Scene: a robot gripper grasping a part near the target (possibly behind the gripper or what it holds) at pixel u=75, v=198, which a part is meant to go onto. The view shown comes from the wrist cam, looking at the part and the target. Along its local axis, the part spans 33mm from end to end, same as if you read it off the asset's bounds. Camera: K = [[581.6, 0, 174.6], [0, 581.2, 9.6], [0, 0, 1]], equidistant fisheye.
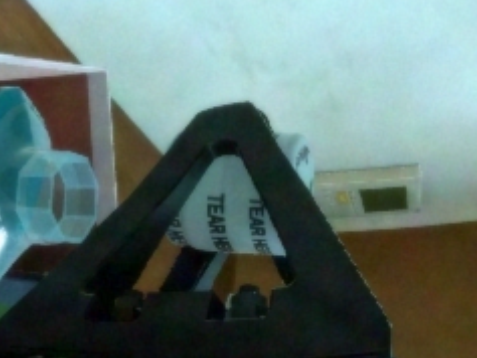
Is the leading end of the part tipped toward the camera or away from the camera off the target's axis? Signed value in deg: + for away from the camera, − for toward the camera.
3
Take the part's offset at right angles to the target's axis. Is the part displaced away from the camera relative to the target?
Yes
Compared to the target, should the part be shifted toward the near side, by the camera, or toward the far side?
Toward the near side, 7.7 mm.
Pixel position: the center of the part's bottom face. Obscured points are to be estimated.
x=182, y=186
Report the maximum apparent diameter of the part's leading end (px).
117
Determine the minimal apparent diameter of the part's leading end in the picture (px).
49
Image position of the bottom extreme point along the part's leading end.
x=177, y=244
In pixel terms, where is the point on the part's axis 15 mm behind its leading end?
x=235, y=190
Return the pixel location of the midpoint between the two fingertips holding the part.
x=236, y=144
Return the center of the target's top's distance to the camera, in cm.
16.3 cm
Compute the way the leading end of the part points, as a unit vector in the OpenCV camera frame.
[-0.90, 0.05, 0.43]
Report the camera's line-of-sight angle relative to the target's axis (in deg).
58
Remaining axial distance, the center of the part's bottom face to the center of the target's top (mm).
28.5 mm
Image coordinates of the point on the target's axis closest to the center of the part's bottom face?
x=170, y=199
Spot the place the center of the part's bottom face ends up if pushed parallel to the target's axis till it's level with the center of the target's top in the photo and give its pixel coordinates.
x=89, y=186
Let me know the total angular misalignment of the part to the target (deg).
6
